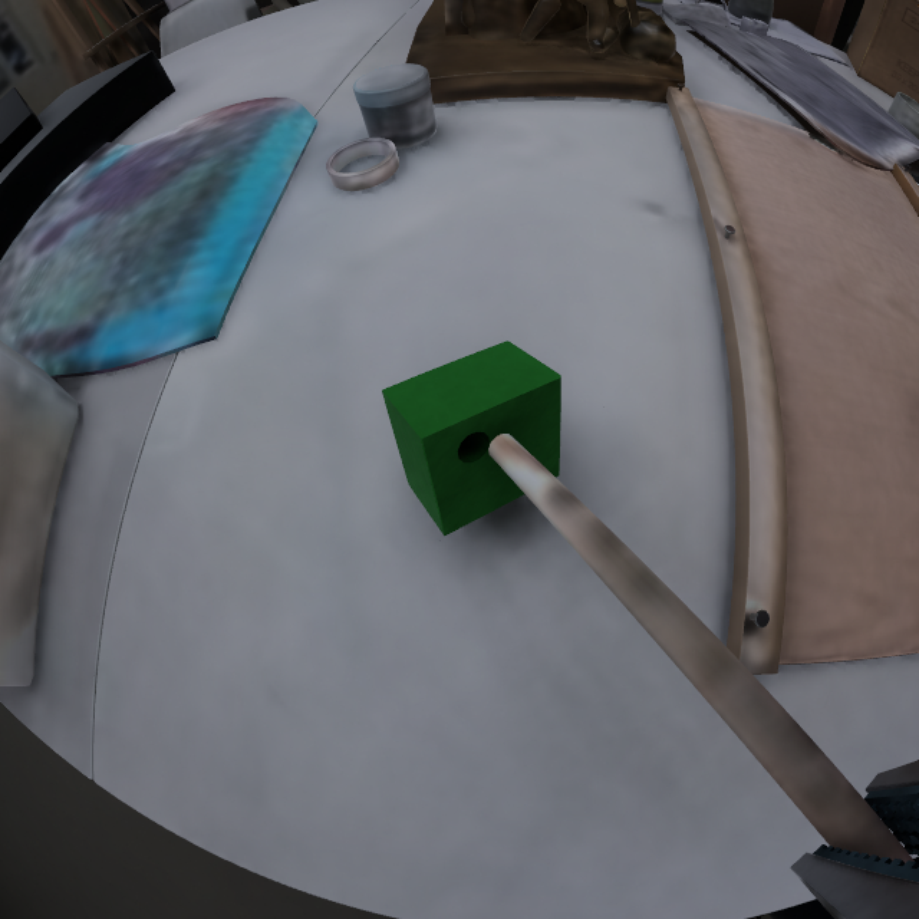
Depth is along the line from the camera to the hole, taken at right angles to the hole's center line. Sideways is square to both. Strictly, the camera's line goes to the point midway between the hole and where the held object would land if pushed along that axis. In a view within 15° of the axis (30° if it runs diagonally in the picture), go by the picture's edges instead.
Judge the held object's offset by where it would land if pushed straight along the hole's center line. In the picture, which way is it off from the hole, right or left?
right

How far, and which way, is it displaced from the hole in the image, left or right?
6.1 mm right

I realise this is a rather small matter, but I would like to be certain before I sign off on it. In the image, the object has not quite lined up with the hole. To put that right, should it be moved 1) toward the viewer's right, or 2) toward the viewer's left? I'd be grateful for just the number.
2
